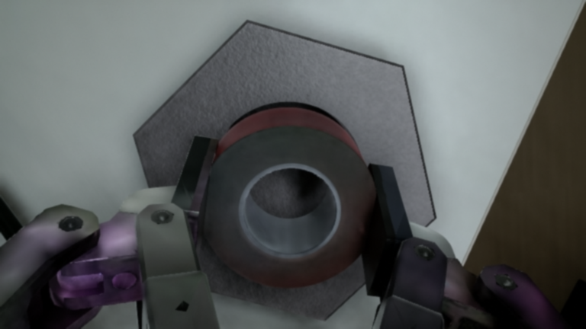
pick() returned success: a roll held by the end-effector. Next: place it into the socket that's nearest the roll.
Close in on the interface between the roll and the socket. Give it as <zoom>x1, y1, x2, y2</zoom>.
<zoom>150, 69, 410, 329</zoom>
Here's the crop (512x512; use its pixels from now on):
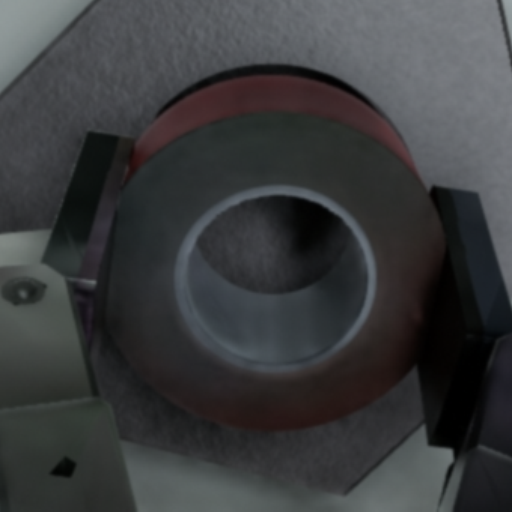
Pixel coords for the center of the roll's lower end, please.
(270, 222)
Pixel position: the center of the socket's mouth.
(271, 213)
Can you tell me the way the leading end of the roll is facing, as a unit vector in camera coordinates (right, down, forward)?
[-0.04, -0.33, 0.94]
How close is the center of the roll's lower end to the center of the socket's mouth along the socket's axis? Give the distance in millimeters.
Unclear when looking along the axis: about 3 to 23 mm. A look from the side would settle it.
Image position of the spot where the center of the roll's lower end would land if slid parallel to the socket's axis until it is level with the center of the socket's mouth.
(269, 212)
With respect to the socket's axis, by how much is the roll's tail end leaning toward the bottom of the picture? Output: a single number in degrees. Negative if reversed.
11
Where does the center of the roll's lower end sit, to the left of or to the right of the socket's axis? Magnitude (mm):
0 mm
